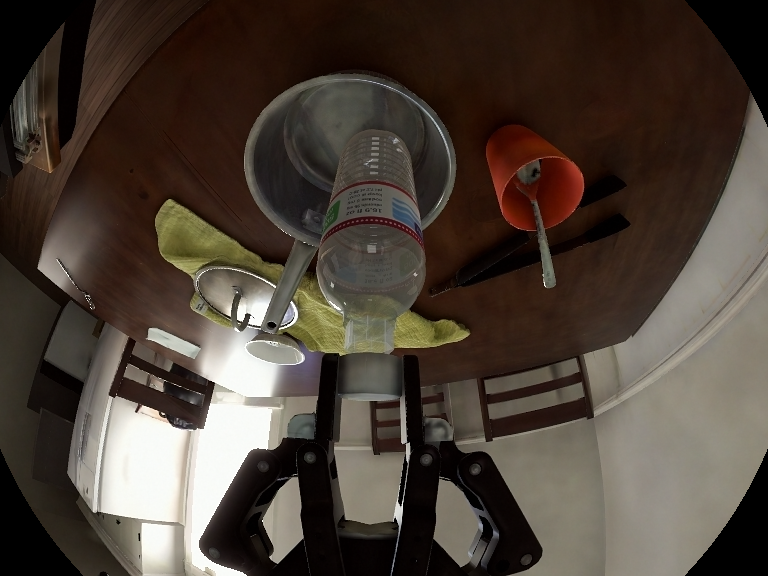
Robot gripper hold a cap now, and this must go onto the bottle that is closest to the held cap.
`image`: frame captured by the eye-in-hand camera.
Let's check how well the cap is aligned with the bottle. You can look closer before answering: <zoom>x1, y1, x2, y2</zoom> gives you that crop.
<zoom>310, 290, 430, 410</zoom>
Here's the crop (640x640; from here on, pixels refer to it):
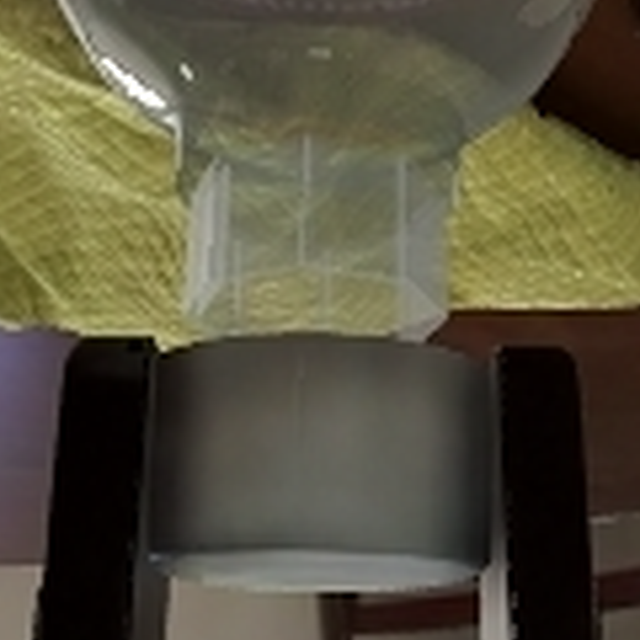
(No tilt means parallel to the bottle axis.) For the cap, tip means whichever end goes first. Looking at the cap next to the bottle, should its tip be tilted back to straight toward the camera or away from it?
Its tip should be tilted back away from the camera.
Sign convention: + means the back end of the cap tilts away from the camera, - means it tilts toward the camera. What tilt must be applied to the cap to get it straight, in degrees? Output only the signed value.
-6.3
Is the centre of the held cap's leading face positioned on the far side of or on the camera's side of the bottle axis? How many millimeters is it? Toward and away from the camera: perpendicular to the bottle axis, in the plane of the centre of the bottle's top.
Camera's side, 9.0 mm
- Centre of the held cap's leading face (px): (316, 380)
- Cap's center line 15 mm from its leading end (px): (313, 553)
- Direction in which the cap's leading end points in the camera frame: [0.00, -0.87, 0.49]
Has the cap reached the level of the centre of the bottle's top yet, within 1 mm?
No
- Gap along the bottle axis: 9.6 mm
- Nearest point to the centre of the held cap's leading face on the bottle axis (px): (312, 415)
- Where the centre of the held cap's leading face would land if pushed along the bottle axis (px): (318, 278)
